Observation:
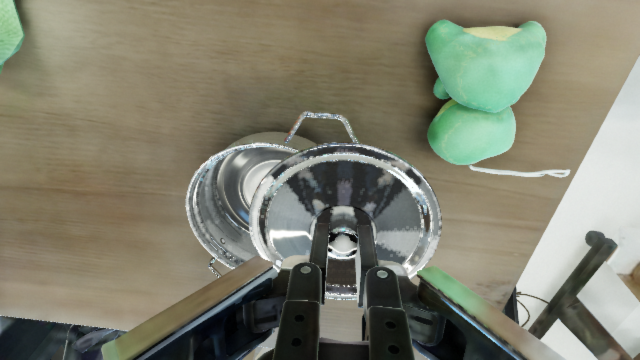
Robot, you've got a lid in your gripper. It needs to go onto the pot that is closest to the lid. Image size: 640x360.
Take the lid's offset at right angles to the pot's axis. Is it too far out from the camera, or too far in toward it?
Too far in toward the camera, 14.3 mm.

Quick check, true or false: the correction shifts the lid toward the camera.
False

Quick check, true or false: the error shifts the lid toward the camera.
True

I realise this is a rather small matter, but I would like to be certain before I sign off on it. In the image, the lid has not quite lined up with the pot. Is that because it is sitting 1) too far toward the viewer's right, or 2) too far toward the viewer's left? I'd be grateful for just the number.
1

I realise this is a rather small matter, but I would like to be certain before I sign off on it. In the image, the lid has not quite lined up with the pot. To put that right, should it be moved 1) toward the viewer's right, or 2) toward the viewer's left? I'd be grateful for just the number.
2

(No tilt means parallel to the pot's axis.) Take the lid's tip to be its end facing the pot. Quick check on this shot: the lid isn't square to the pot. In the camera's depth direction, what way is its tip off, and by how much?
Away from the camera, 3°

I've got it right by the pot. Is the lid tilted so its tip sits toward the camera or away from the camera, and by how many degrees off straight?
Tip away from the camera, 3°
